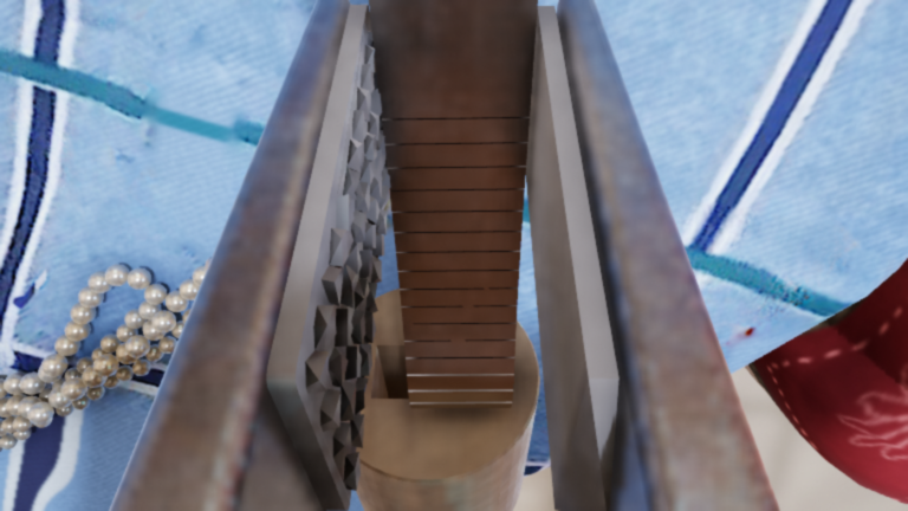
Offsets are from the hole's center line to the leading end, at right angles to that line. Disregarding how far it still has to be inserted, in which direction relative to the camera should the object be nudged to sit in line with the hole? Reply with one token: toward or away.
away
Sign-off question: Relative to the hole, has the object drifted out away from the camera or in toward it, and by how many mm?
In toward the camera, 6.7 mm
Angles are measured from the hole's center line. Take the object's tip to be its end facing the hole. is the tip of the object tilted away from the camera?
no
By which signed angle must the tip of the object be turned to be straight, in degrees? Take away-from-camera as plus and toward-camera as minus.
+13°
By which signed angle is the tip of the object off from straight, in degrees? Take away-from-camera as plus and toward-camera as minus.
-13°
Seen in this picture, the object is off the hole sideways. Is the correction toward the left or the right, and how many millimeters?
Toward the left, 5.5 mm
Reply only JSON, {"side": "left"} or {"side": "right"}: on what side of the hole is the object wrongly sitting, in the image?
{"side": "right"}
